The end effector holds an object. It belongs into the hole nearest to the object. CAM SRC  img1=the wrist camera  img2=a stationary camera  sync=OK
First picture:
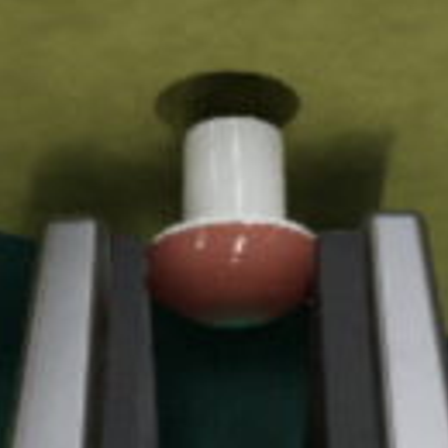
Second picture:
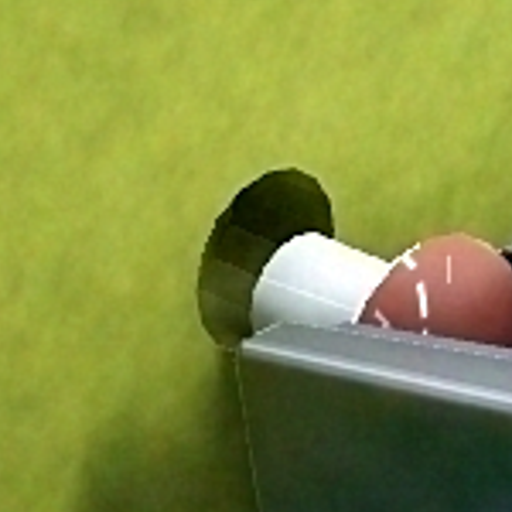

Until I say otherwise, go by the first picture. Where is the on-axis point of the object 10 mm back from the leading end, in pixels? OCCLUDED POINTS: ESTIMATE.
(234, 275)
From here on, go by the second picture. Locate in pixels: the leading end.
(296, 295)
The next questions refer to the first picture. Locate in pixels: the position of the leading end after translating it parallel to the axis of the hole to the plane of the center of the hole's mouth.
(233, 116)
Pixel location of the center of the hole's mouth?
(227, 106)
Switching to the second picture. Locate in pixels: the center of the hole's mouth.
(266, 260)
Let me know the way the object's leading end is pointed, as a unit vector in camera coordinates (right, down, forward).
[-0.63, -0.33, 0.70]
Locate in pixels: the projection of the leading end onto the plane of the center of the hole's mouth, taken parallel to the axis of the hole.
(271, 284)
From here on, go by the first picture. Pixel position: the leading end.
(233, 140)
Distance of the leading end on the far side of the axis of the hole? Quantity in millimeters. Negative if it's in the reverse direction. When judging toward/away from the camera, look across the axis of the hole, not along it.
1.5
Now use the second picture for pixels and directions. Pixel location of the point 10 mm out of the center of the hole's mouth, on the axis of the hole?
(409, 323)
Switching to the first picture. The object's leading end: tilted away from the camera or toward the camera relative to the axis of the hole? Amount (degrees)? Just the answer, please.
0°
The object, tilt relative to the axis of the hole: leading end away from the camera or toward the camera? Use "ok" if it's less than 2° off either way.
ok
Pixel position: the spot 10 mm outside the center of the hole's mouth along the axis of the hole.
(228, 241)
